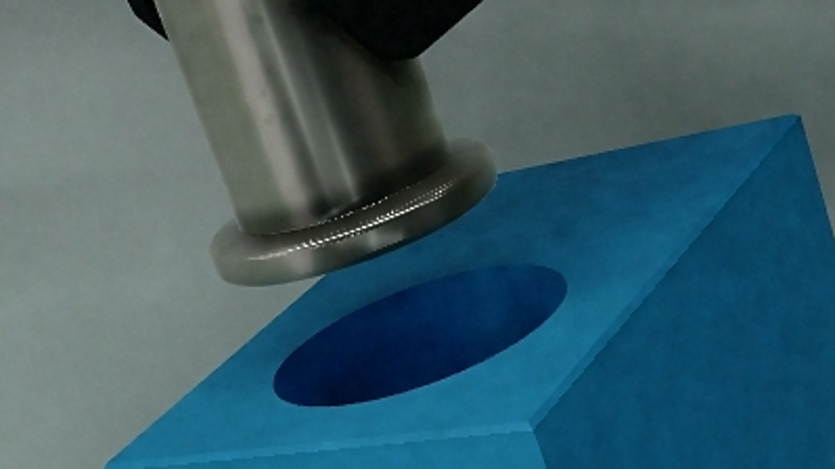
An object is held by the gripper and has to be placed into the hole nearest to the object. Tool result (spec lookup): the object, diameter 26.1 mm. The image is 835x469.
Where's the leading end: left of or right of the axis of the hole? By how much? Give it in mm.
1.7 mm left
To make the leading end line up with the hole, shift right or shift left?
right
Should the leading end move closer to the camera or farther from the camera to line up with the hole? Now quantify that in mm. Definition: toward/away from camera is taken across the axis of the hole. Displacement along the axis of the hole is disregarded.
0.8 mm farther
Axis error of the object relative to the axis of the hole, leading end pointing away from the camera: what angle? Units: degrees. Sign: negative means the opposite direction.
-1
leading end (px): (357, 227)
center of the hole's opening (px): (417, 332)
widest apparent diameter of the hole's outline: 311 px
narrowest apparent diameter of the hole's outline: 97 px
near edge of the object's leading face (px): (369, 262)
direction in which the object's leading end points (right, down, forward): [0.35, 0.88, 0.32]
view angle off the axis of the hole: 72 degrees
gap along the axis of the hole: 11.3 mm
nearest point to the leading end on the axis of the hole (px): (374, 218)
